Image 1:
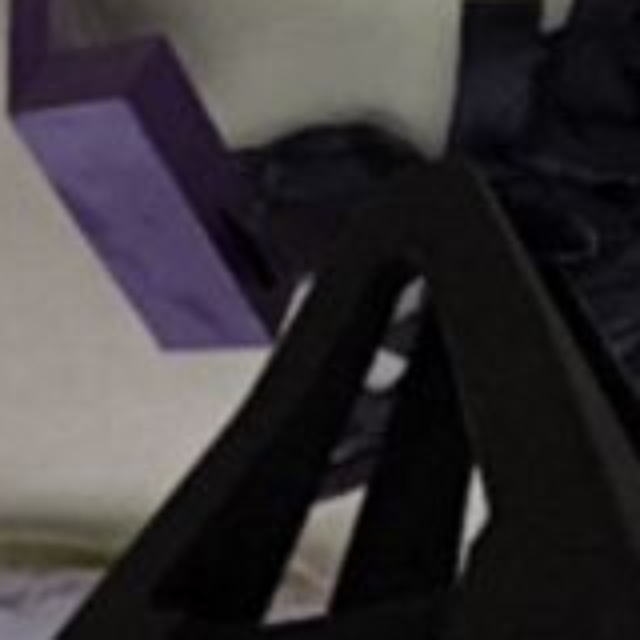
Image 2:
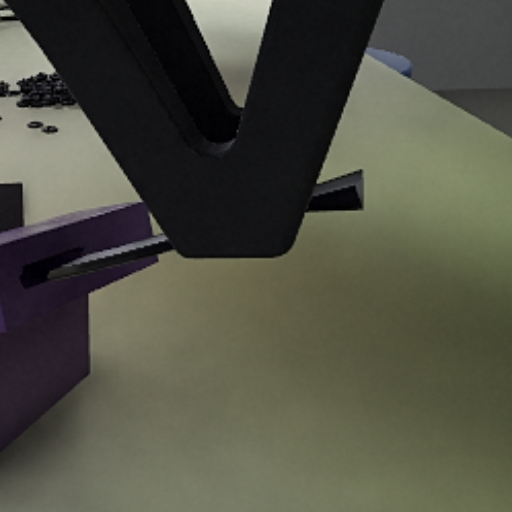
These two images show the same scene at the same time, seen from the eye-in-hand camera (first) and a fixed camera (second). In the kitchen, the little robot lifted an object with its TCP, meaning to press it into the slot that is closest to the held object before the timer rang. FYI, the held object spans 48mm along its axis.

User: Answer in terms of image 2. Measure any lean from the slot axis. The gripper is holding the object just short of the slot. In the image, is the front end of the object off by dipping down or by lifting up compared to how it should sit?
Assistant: down

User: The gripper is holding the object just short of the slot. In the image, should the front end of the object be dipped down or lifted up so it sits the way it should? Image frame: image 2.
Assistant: up

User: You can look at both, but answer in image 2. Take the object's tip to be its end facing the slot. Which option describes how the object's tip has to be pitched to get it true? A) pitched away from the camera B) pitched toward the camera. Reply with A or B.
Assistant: A
